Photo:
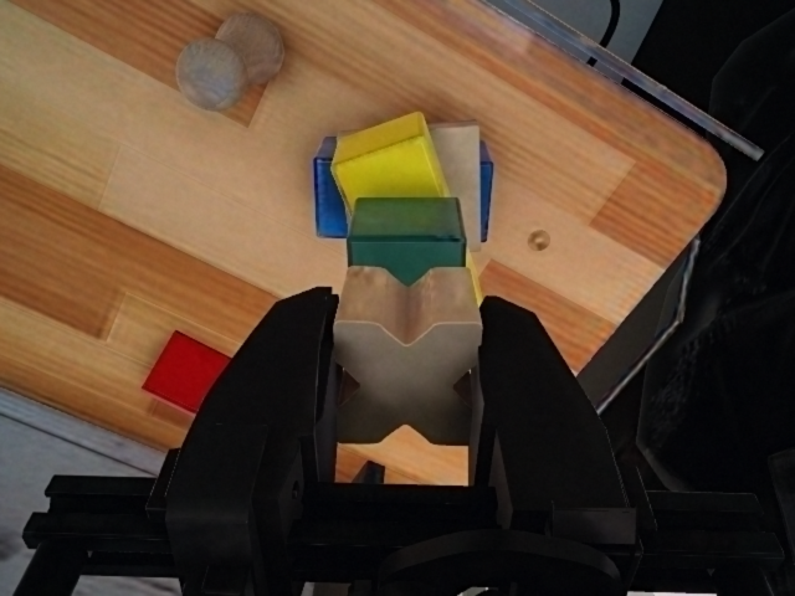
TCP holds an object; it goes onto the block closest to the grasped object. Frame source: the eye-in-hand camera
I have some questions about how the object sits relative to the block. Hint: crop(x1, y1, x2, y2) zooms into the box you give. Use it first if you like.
crop(220, 70, 610, 460)
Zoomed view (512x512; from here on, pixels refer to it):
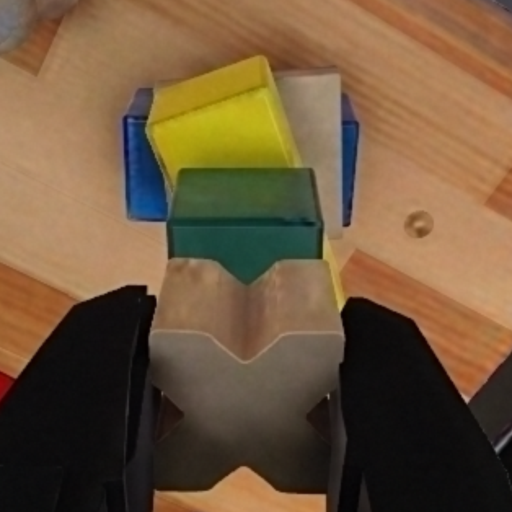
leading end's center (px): (246, 331)
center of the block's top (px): (245, 290)
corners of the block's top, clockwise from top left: (164, 221), (325, 220), (319, 354), (171, 353)
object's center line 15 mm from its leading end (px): (245, 378)
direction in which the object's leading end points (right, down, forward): [0.02, -0.41, 0.91]
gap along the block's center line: 32 mm
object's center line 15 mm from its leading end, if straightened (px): (245, 385)
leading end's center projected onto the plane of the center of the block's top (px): (247, 244)
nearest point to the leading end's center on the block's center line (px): (243, 383)
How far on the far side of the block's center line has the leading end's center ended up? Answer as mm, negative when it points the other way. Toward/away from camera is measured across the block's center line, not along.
-10
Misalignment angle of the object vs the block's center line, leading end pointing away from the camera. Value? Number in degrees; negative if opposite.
4
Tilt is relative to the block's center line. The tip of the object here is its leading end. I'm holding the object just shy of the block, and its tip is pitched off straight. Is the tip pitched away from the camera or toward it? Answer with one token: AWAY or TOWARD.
AWAY
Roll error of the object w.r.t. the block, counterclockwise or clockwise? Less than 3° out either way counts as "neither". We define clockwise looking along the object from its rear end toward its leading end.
neither
